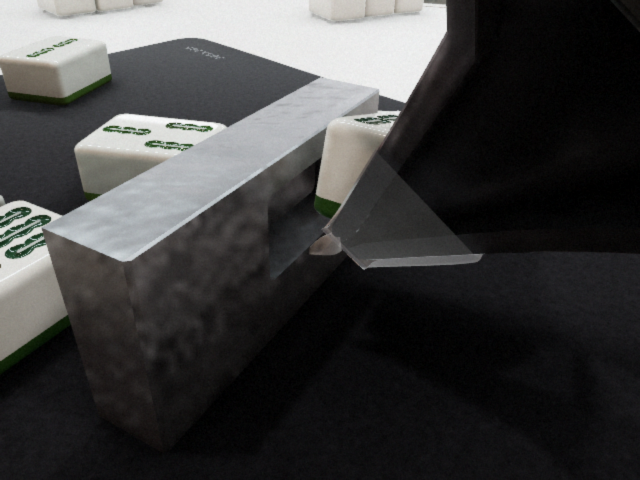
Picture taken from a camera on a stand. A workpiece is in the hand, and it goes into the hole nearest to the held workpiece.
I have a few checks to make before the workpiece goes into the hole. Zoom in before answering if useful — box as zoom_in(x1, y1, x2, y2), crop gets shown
zoom_in(160, 0, 510, 350)
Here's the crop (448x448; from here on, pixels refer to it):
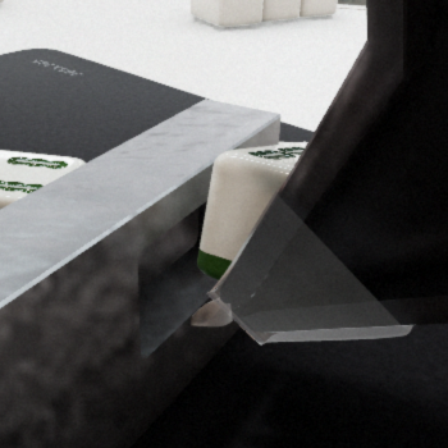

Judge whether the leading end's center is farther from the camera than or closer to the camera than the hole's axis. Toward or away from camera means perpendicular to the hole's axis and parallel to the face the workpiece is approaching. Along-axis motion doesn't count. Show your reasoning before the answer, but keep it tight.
Leading end at [252, 199], hole at [203, 256]
Gap along the axis ≈ 5.9 mm
Pushed straight in, it lands at [226, 192]
Its miss has a component of 5.0 px farther from the camera
Scale that way ≈ 2.09 px/mm
Offset = 5.0 / 2.09 = 2.4 mm
Final answer: Farther

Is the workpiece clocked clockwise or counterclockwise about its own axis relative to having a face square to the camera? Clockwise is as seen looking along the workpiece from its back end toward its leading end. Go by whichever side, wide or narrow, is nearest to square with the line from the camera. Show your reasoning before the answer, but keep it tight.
Across its leading end, its midline runs from [242, 251] to [262, 144]
Square to the camera, that would run from [237, 252] to [267, 144]
So it's rolled about 12° counterclockwise
Final answer: Counterclockwise

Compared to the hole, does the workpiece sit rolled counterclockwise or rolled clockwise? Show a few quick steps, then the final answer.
Across its leading end, its midline runs from [242, 251] to [262, 144]
Matched to the hole, that would run from [248, 247] to [256, 147]
So it's rolled about 16° clockwise
Final answer: Clockwise

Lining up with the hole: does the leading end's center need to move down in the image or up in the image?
Down

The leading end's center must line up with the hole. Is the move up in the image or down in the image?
Down
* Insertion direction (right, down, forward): [-0.87, -0.29, 0.40]
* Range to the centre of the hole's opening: 14.2 cm
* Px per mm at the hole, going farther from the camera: 2.1
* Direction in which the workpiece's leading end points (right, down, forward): [-0.87, -0.30, 0.39]
